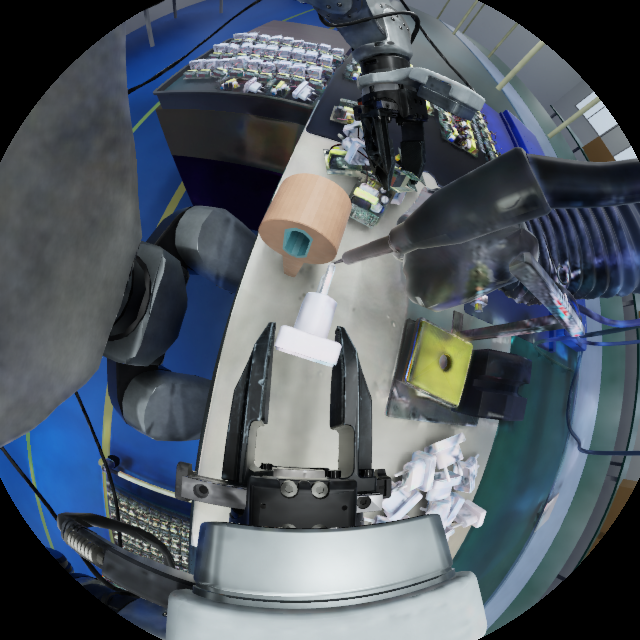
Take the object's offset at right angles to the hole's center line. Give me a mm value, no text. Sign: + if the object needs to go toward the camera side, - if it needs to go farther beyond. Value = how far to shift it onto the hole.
-33.1
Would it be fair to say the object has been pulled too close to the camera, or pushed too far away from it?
pulled
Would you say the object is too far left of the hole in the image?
No
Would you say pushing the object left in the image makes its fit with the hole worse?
No
